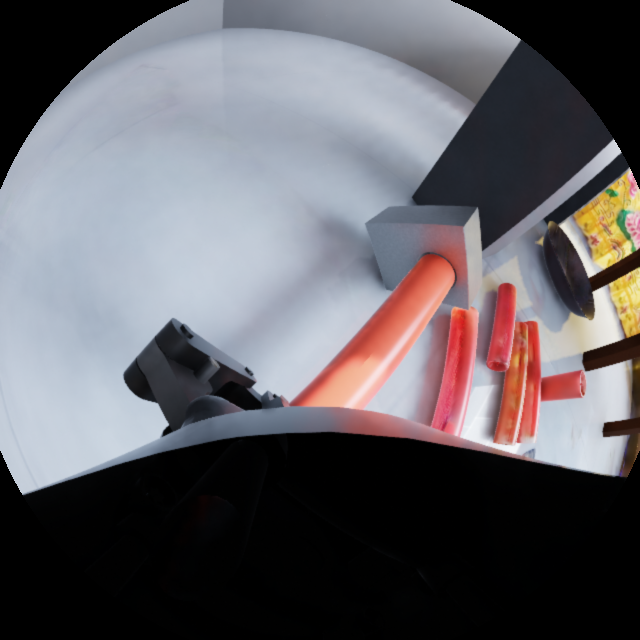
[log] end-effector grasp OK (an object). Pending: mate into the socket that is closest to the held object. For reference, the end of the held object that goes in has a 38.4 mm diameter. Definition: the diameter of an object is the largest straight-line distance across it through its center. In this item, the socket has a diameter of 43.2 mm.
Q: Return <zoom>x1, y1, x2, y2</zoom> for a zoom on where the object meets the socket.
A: <zoom>360, 210, 550, 400</zoom>
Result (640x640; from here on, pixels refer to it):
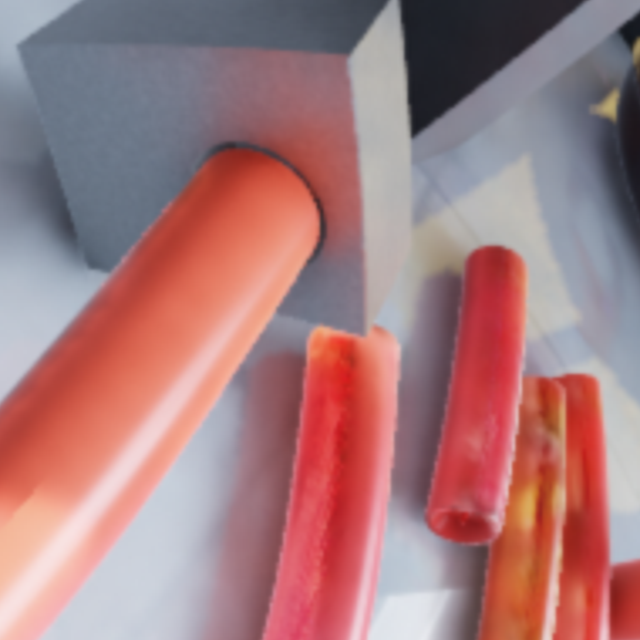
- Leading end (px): (258, 207)
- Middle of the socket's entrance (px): (255, 210)
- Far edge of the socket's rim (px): (223, 252)
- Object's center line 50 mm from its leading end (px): (172, 319)
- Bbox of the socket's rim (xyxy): [188, 142, 325, 273]
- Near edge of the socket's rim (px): (291, 162)
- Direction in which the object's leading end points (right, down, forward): [0.68, -0.65, 0.33]
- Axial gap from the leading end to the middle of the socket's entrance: 0.05 cm
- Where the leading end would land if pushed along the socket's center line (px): (259, 206)

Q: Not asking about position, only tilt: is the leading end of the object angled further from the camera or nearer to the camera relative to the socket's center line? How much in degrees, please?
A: Nearer, 1 degree

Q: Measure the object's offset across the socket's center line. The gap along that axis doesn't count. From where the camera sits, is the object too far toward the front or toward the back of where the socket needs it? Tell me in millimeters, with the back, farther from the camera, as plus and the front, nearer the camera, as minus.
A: -2.0 mm

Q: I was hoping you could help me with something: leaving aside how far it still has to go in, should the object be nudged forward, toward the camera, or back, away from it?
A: back
